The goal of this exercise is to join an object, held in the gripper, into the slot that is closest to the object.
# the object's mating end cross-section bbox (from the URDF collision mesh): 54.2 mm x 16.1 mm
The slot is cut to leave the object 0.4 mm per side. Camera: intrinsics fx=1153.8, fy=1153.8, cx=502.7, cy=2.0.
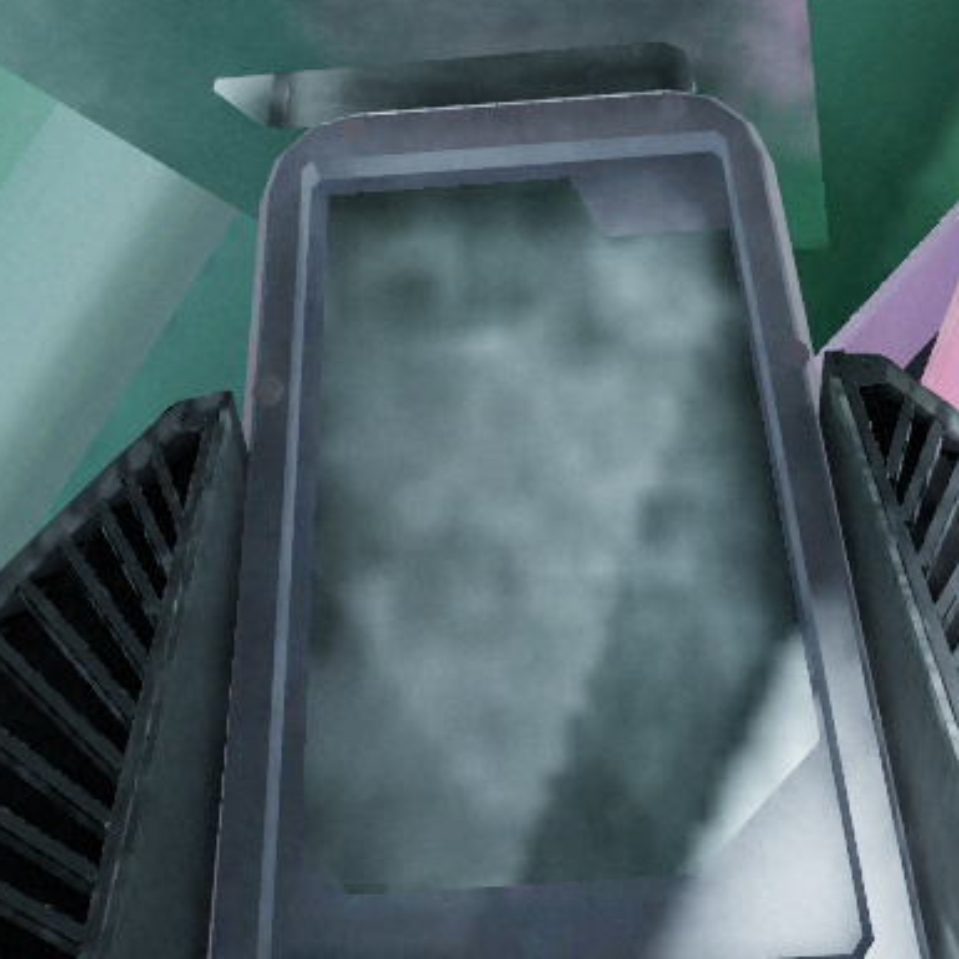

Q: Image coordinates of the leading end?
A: (513, 125)
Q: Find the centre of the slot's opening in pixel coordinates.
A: (451, 89)
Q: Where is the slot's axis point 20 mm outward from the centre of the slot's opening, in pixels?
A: (442, 261)
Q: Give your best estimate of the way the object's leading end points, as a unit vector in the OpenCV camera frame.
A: [-0.05, -0.81, 0.58]
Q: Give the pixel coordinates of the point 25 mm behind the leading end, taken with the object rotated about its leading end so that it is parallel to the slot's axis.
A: (507, 351)
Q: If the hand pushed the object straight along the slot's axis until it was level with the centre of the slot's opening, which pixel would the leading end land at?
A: (514, 91)
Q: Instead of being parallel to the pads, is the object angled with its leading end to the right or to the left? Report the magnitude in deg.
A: 0°
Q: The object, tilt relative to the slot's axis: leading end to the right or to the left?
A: left
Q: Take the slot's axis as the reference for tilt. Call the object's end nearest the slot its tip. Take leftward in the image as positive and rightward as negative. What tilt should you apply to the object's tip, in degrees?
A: -4°
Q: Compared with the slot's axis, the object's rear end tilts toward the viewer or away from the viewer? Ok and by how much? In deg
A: 10° toward
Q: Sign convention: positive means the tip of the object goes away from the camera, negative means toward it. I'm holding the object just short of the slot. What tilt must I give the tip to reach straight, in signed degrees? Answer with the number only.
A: -10
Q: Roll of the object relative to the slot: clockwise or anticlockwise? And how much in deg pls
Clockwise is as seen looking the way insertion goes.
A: 12° clockwise
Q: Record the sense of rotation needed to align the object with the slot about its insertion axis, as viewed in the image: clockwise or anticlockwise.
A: anticlockwise
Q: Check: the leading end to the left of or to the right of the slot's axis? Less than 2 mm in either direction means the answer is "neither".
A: right
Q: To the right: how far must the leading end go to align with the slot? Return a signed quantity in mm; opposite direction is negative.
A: -7.3
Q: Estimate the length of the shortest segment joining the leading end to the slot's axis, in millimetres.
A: 7.3
